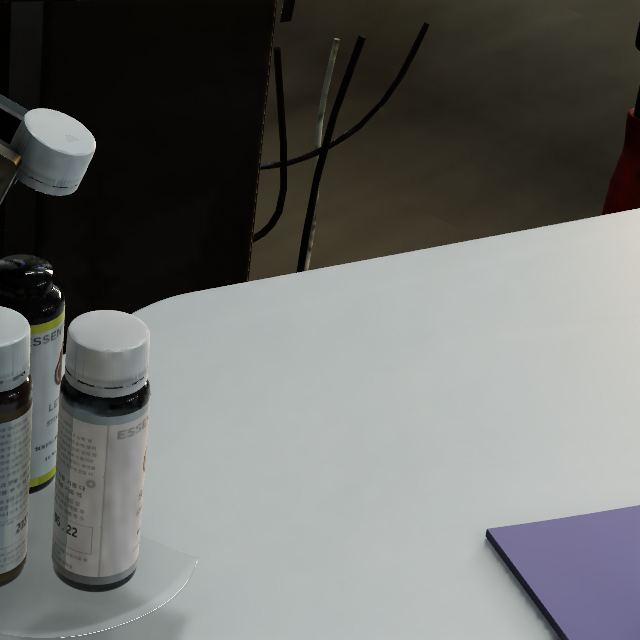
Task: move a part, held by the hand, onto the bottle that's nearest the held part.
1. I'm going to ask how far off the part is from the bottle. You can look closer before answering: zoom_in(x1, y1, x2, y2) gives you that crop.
zoom_in(0, 110, 230, 340)
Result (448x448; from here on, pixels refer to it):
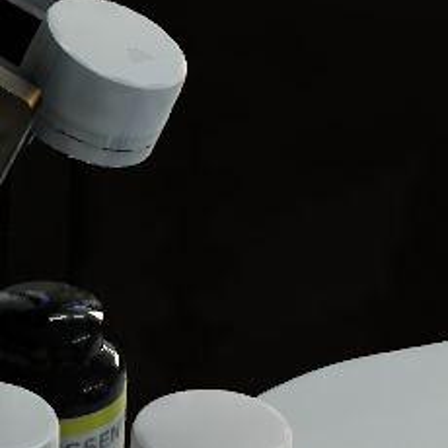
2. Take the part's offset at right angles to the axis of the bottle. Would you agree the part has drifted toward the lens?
No
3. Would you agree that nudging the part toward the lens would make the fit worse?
No
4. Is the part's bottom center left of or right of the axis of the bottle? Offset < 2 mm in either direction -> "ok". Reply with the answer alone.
right
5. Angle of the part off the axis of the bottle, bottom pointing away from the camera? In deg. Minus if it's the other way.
+5
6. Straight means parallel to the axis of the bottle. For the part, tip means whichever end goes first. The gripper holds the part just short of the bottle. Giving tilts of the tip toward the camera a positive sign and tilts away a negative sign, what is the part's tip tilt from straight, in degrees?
-5°
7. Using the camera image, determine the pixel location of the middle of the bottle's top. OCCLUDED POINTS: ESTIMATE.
(45,309)
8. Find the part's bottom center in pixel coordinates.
(80,119)
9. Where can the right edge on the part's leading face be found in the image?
(152,144)
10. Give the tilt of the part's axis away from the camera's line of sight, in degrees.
60
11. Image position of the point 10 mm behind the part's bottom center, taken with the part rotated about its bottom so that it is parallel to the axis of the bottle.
(83,54)
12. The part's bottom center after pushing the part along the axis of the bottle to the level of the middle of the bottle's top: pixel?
(74,281)
